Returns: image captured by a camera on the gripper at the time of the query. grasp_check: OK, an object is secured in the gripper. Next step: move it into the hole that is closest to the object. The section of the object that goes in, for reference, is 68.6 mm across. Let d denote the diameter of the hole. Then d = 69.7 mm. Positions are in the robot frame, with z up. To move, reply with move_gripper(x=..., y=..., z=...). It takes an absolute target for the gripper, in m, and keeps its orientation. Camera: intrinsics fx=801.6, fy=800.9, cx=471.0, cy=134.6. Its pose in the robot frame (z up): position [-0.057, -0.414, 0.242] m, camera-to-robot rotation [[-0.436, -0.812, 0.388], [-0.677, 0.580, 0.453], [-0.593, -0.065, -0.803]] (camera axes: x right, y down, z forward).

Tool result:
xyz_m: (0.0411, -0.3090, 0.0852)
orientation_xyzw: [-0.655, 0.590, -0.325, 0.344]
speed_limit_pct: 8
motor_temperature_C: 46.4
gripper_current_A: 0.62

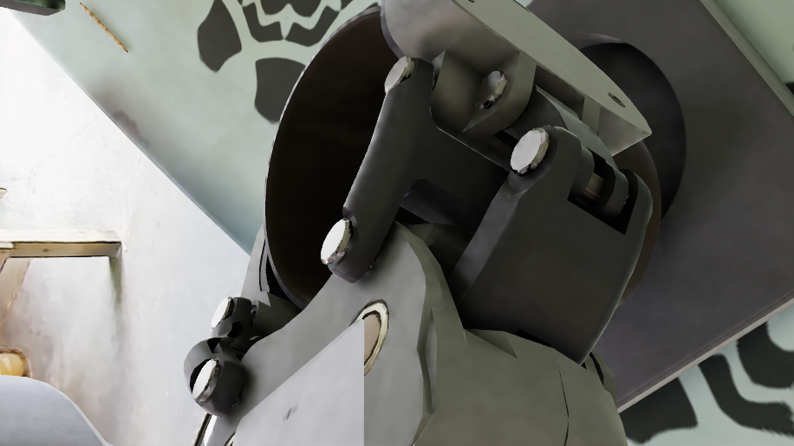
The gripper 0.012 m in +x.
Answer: move_gripper(x=0.0531, y=-0.3090, z=0.0852)

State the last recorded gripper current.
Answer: 0.62 A
